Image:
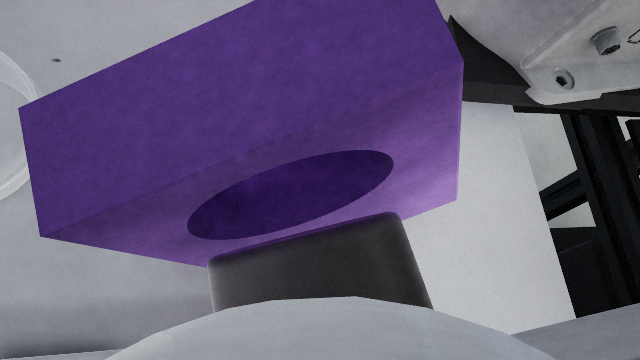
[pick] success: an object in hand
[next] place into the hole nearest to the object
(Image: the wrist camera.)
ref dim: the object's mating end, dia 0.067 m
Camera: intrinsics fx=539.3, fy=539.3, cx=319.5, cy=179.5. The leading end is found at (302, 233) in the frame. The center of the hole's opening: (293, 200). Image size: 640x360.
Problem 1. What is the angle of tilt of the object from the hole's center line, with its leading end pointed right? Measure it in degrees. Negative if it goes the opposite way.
+4
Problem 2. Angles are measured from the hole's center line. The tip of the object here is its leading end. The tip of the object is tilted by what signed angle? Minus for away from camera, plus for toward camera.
+14°
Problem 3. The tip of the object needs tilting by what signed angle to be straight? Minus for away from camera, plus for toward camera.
-14°
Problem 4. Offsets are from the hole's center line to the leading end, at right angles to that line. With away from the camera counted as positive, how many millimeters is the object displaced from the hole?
-11 mm
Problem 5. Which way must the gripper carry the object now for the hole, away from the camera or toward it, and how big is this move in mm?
Away from the camera, 11 mm.
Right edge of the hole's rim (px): (393, 167)
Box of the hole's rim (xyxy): [187, 150, 393, 239]
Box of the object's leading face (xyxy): [207, 209, 396, 258]
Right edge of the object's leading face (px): (394, 209)
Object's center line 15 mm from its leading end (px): (314, 280)
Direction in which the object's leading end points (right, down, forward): [-0.25, -0.97, 0.07]
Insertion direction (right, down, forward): [-0.32, -0.90, 0.30]
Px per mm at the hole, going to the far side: 0.8
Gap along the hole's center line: 14 mm
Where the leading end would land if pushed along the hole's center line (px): (288, 191)
